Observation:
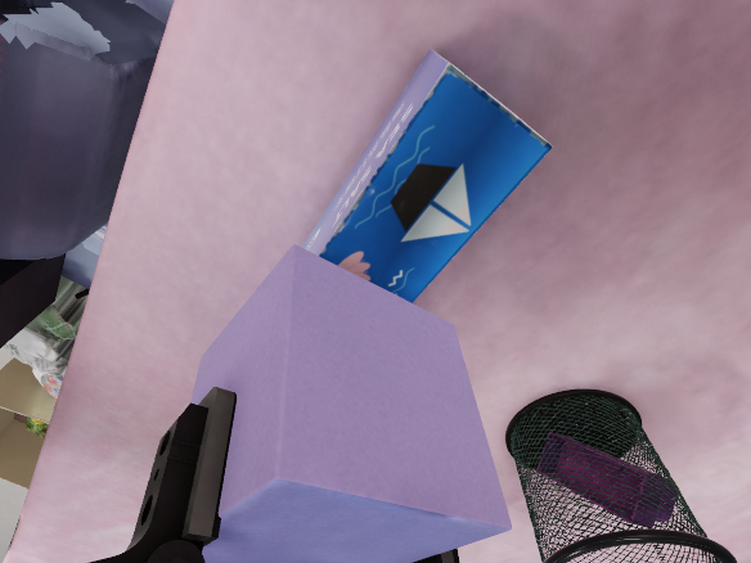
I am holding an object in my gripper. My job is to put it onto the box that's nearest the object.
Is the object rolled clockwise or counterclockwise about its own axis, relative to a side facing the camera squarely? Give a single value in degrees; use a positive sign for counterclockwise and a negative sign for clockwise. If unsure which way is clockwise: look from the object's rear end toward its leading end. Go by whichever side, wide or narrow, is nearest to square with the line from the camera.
-35

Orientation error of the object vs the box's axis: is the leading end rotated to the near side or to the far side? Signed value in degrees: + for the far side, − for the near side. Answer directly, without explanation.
-11

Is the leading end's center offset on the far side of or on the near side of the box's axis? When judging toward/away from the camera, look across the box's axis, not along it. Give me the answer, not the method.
Near side

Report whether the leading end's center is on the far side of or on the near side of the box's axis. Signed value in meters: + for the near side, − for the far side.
0.010

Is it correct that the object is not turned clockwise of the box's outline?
No

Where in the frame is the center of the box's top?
[332, 324]

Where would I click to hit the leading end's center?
[325, 340]

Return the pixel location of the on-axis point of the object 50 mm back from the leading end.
[325, 470]

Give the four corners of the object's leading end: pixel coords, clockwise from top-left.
[296, 238], [455, 324], [343, 406], [200, 355]

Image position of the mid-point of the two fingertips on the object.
[321, 434]

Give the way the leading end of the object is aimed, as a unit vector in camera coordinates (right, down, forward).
[-0.03, -0.73, 0.68]

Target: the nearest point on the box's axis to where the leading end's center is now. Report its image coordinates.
[325, 361]

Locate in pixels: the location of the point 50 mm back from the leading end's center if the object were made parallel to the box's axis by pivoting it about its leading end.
[303, 452]

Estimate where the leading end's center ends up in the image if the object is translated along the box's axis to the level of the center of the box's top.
[332, 304]

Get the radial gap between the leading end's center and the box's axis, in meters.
0.011 m
